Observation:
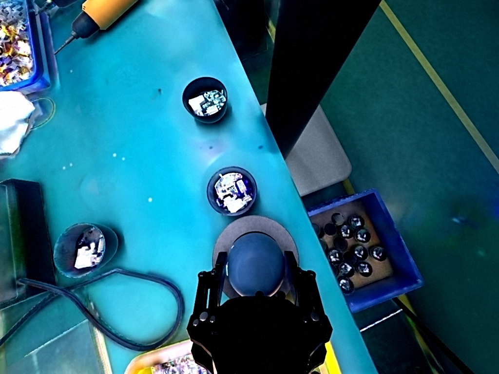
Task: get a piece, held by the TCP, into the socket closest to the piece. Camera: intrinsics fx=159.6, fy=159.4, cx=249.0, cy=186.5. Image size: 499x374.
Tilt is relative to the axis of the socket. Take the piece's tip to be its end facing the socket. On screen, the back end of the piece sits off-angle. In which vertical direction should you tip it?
Up
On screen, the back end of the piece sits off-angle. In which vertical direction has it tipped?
Down
